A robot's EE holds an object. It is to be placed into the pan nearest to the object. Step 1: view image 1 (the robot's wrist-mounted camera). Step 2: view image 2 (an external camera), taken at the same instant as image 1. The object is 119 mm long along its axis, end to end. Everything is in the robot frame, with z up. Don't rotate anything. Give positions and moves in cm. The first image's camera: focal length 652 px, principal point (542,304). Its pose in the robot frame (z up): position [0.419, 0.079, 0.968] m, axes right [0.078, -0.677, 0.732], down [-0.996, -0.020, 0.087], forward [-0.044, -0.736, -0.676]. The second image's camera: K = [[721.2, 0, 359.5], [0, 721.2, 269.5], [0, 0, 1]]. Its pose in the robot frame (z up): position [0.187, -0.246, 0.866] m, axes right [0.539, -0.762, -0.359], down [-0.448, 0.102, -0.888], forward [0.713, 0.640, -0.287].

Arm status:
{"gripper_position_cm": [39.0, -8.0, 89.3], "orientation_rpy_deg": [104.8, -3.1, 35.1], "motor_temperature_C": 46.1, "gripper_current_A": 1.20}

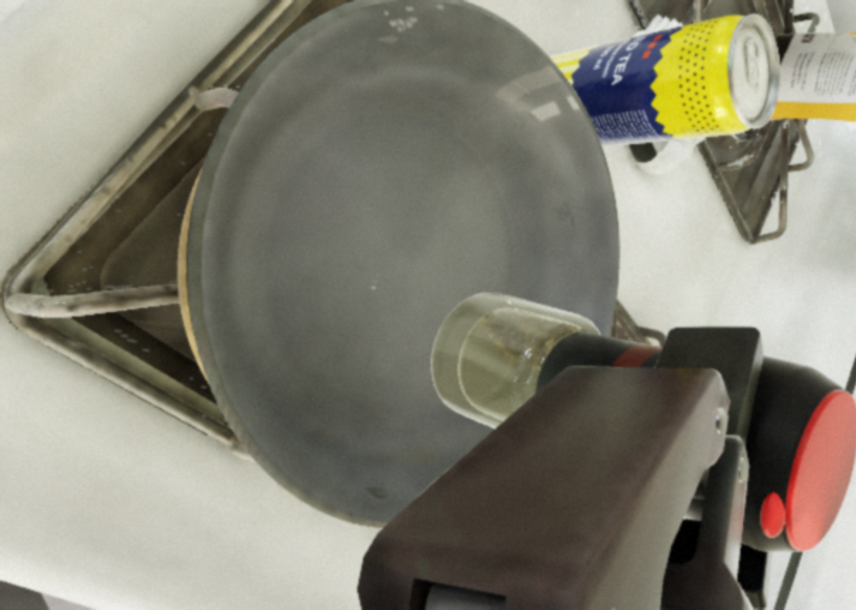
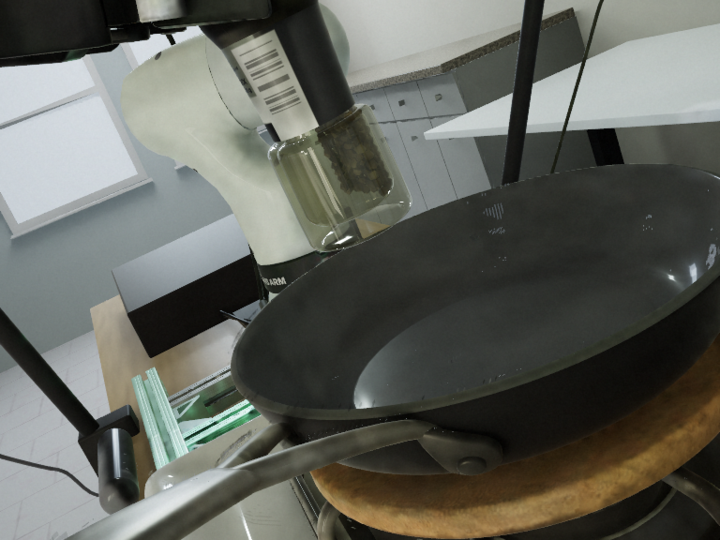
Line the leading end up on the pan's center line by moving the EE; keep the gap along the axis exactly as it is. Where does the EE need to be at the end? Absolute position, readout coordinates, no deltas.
[41.7, -10.0, 89.3]
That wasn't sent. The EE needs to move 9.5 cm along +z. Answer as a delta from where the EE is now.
[0.0, 0.0, 9.5]
